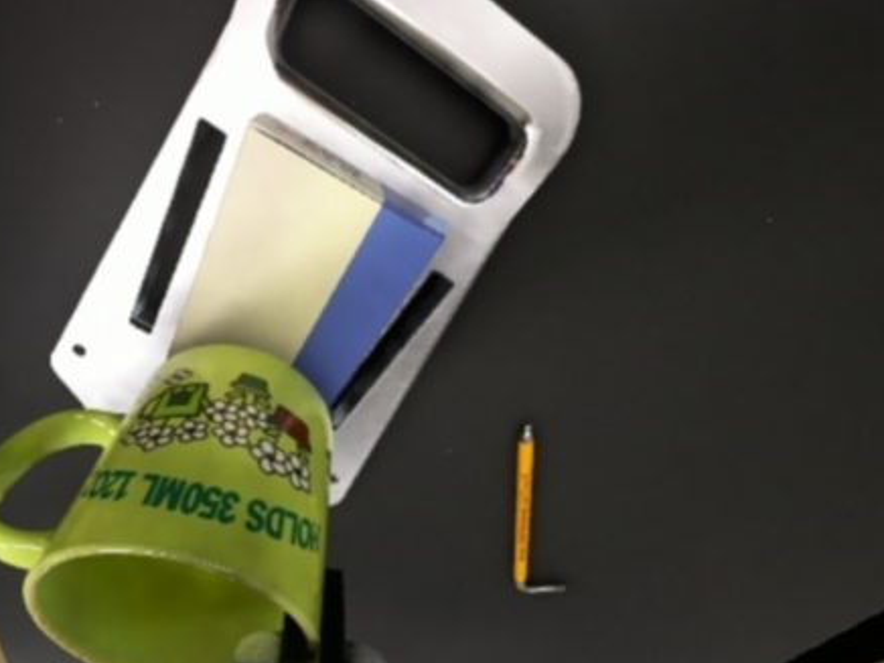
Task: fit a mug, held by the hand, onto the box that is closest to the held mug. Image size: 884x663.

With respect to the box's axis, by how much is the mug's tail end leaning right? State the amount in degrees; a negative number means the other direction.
1
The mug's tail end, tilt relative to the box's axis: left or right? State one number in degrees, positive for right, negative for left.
1
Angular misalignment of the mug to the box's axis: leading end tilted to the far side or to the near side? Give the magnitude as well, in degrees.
3° to the near side
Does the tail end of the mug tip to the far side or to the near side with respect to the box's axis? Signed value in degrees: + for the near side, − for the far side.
-3
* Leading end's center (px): x=235, y=428
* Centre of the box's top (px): x=233, y=413
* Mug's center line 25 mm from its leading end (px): x=223, y=468
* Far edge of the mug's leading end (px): x=214, y=487
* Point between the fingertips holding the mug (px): x=315, y=586
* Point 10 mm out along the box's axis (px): x=228, y=426
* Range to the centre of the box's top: 21.1 cm
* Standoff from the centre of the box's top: 8 mm
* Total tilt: 3°
